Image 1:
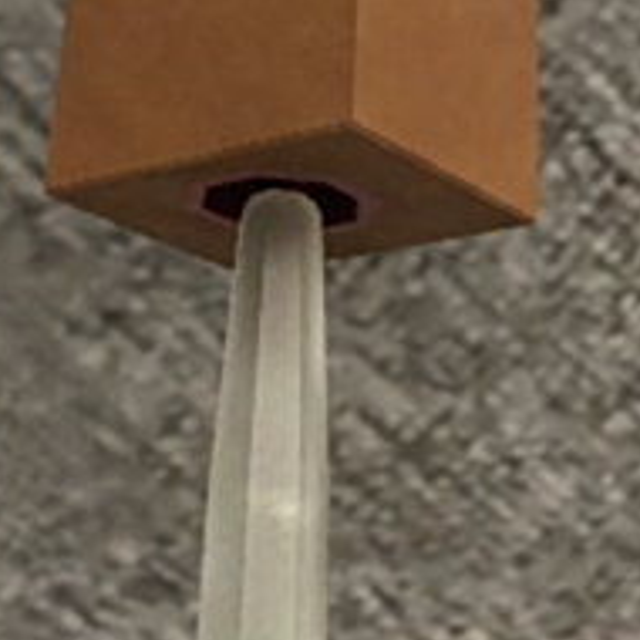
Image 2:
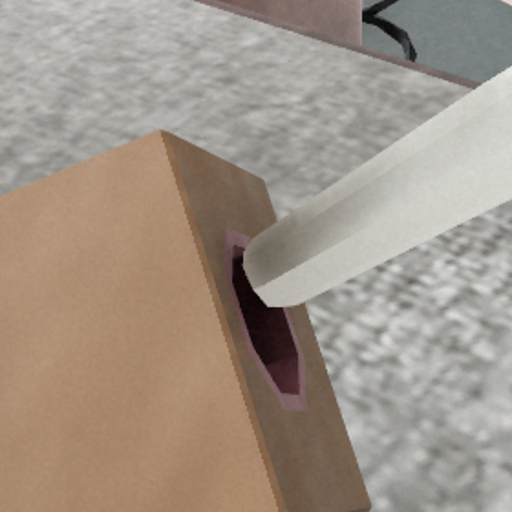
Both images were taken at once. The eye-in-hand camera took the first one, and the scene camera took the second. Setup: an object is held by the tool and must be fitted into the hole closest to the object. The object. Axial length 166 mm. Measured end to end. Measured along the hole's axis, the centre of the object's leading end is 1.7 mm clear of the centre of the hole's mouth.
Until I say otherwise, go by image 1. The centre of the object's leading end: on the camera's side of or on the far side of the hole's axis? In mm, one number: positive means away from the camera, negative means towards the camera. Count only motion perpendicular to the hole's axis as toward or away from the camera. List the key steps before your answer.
Image 1: leading end at (281, 205), hole at (282, 205)
Image 2: leading end at (260, 280), hole at (266, 319)
Let g be the gap along the axis, d the offset away from image 1's camera, and s the offset to the right in image 1
s ≈ -0.1 mm
In image 1 it looks 0.0 mm out along the axis: 0.95 g + 0.32 d = 0.0
In image 2 it looks -3.6 mm across the axis (down is positive): 0.76 d - 0.65 s = -3.6
Solving: g = 1.6 mm, d = -4.8 mm
Answer: -4.8
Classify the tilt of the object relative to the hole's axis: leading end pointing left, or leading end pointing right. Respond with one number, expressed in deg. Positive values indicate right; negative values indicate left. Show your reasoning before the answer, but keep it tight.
Leading end at (281, 205)
30 mm back along its center line: (266, 522)
If it were straight, that would be at (259, 535)
The difference has a component of 6.2 px right
At about 12.05 px/mm, that's 6.2 / 12.05 = 0.5 mm
Its tail end leans asin(0.5 / 30) = 1° that way, so its leading end points left
Answer: -1
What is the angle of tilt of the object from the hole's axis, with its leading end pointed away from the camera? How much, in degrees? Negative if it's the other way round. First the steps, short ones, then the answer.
If it were straight, the object would be seen about 71° from end-on
It's seen about 61° from end-on
Its tail end leans 71 - 61 = 10° towards the camera, so its leading end points away from the camera
Answer: 10
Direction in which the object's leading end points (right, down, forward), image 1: [0.04, -0.78, 0.62]
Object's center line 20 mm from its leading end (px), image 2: (440, 174)
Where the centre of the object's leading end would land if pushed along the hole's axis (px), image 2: (244, 286)
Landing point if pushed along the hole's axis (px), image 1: (282, 188)
